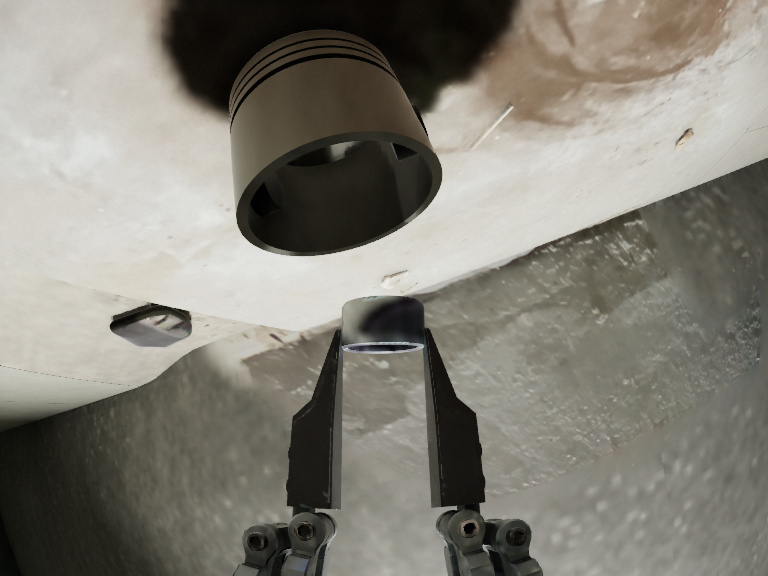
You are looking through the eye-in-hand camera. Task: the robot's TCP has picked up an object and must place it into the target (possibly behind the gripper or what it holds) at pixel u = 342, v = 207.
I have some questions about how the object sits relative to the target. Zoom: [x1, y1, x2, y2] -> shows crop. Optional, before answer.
[170, 30, 570, 430]
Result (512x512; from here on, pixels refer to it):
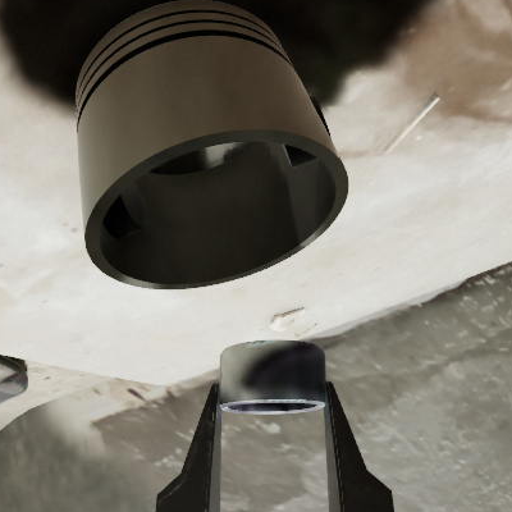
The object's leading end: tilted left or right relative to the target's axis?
Right
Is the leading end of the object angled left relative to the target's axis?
No
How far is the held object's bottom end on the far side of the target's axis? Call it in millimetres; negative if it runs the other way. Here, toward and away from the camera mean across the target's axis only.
34.6
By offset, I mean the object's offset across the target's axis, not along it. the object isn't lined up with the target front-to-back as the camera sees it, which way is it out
back, away from the camera
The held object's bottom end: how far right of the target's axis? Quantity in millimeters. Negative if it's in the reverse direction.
3.3
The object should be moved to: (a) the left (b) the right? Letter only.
a
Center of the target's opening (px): (221, 226)
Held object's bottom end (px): (272, 353)
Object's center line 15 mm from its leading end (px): (273, 406)
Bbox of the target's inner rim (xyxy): [99, 141, 335, 284]
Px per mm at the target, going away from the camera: 2.3
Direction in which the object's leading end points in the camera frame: [-0.02, -0.96, 0.29]
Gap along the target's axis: 23.1 mm
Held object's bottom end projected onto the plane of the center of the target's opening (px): (250, 280)
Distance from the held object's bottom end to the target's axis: 34.7 mm
